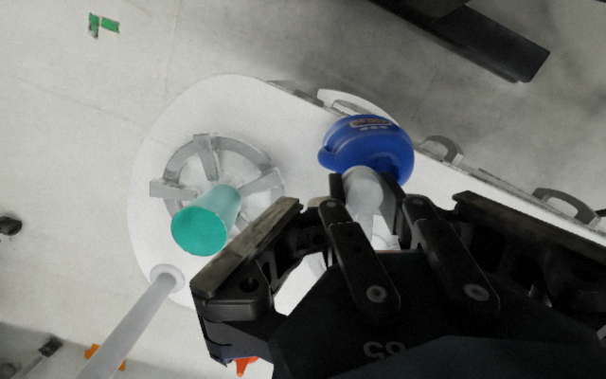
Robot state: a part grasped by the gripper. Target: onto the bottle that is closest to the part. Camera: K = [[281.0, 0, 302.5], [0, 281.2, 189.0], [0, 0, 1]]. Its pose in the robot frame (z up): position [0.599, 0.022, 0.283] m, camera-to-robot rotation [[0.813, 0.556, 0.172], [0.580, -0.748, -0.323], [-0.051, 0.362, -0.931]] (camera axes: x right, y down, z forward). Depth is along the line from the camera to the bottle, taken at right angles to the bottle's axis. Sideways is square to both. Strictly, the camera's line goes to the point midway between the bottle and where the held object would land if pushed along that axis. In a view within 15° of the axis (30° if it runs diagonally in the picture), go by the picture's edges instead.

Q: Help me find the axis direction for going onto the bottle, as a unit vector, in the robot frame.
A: [0.00, 0.00, -1.00]

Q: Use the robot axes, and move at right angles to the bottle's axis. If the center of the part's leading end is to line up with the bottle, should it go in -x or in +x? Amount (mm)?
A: +x, 11.8 mm

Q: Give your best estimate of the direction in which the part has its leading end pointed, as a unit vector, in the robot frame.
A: [0.07, -0.08, -0.99]

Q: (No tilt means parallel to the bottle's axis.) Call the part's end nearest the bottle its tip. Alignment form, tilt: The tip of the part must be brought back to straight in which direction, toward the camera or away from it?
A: The tip must be brought back 5.5° toward the camera.

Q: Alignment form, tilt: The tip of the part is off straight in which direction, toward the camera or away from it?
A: The tip is off straight by 5.5° away from the camera.
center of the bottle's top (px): (385, 174)
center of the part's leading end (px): (359, 185)
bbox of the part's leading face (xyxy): [338, 165, 380, 205]
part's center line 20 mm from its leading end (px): (364, 194)
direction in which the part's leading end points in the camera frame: [0.06, -0.26, 0.96]
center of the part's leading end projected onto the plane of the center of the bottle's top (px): (357, 180)
